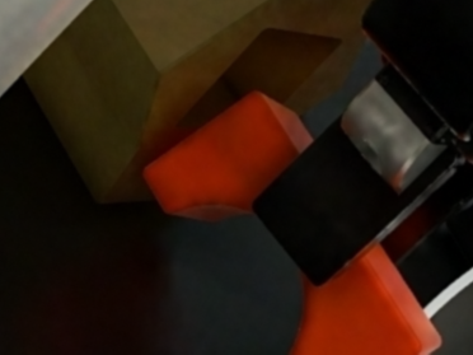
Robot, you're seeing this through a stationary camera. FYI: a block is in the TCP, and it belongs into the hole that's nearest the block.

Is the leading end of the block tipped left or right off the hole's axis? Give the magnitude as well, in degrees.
Right, 2°

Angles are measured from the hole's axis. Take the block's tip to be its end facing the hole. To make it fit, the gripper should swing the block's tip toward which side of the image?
Left

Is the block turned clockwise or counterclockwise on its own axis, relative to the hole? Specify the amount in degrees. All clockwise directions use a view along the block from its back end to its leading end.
Clockwise, 19°

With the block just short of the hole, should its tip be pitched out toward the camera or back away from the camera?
Back away from the camera

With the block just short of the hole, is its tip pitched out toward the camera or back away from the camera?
Out toward the camera

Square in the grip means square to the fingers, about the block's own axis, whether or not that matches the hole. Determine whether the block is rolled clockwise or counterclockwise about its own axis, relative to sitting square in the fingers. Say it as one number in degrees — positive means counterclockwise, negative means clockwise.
-10

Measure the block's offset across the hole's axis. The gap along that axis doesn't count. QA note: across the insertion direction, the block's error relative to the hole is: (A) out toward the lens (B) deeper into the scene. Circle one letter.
B

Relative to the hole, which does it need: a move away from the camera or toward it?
toward

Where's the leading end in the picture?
(220,138)

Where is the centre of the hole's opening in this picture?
(261,82)

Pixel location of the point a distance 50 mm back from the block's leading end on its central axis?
(343,338)

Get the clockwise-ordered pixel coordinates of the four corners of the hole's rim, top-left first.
(265,26), (345,39), (257,129), (173,127)

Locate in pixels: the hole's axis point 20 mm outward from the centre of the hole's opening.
(311,154)

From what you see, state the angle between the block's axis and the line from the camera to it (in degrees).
73°

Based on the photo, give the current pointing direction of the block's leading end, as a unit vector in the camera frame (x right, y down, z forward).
[-0.52, -0.81, 0.29]

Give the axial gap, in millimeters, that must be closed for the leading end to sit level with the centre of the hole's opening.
4.1 mm

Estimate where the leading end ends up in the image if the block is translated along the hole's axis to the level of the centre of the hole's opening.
(210,124)
